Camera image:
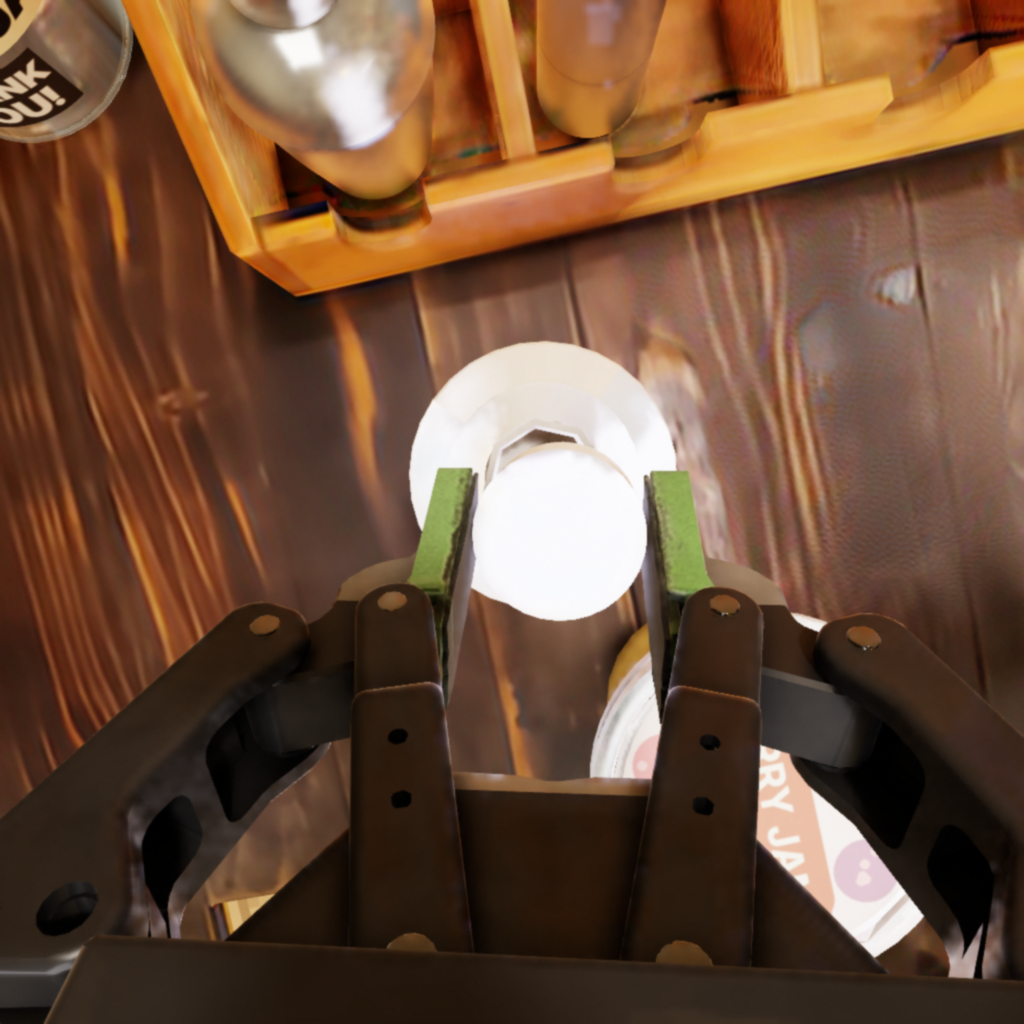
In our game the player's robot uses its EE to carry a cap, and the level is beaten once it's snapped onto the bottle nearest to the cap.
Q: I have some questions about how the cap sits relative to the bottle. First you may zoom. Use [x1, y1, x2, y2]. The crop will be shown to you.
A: [410, 380, 730, 700]
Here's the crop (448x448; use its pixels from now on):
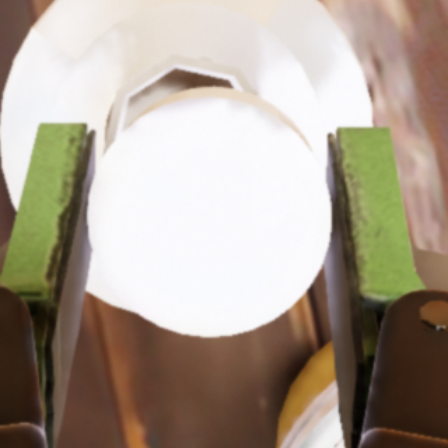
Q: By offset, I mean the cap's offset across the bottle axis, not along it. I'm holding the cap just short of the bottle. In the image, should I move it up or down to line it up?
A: up
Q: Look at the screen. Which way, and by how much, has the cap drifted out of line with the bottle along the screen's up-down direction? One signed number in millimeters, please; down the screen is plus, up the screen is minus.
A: +8.1 mm
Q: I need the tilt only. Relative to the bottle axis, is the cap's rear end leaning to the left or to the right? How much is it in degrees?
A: Left, 3 deg
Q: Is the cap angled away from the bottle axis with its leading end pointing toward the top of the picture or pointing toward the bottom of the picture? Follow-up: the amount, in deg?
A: Up, 6 deg
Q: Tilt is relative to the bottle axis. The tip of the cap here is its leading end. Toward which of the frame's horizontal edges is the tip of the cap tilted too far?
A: Toward the top edge
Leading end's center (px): (212, 195)
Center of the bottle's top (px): (188, 141)
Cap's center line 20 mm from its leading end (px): (207, 221)
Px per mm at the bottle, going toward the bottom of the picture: 6.4
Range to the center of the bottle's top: 17.6 cm
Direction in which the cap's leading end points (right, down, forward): [0.09, -0.16, 0.98]
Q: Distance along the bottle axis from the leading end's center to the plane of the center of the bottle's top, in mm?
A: Can't tell exactly from nearly end-on: about 1 to 20 mm. A look from the side would help.
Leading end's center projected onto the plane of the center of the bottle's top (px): (210, 192)
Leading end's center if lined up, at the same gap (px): (189, 142)
